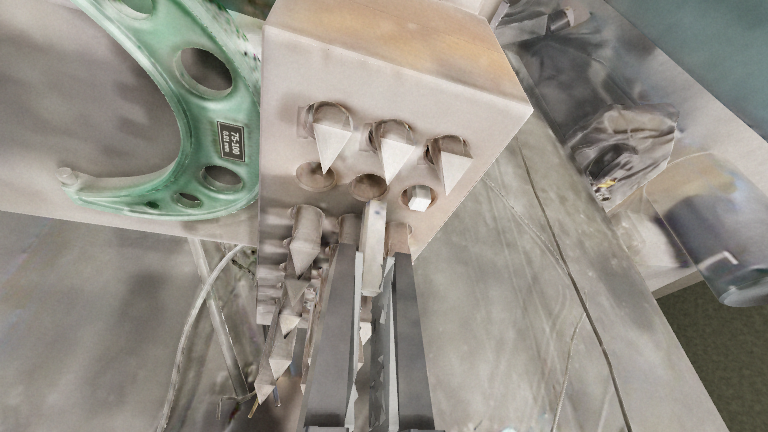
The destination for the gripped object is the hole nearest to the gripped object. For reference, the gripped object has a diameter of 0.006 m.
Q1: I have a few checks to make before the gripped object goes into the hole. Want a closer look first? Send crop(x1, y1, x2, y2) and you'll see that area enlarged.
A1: crop(290, 120, 490, 320)
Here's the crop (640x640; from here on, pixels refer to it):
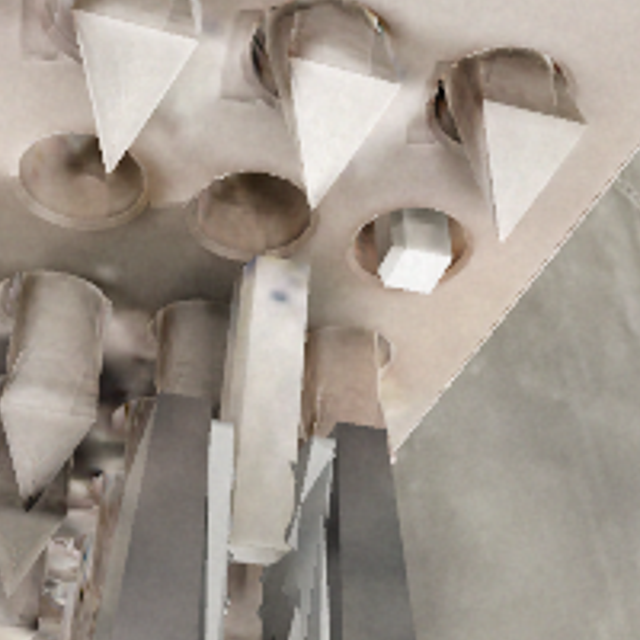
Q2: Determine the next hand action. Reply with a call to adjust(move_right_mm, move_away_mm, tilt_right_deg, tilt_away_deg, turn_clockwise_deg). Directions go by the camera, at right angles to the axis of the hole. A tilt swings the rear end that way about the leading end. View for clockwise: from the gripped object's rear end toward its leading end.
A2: adjust(-1.8, 0.0, 4, -10, 0)
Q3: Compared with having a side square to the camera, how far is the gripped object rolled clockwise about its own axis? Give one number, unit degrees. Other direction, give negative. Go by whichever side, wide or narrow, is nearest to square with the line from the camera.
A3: 13
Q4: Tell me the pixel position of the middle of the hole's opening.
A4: [252, 218]
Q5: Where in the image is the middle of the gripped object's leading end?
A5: [270, 273]
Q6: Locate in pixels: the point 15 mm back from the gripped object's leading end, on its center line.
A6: [257, 421]
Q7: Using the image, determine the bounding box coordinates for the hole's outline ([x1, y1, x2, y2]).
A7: [191, 175, 313, 257]
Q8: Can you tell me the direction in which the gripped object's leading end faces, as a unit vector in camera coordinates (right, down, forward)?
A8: [0.06, -0.89, 0.46]
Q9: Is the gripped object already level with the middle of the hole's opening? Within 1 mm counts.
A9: No
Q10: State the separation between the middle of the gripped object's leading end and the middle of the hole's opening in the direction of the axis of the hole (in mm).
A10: 7
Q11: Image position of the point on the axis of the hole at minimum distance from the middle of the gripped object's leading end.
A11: [251, 272]
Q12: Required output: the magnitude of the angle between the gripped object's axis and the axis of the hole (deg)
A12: 11
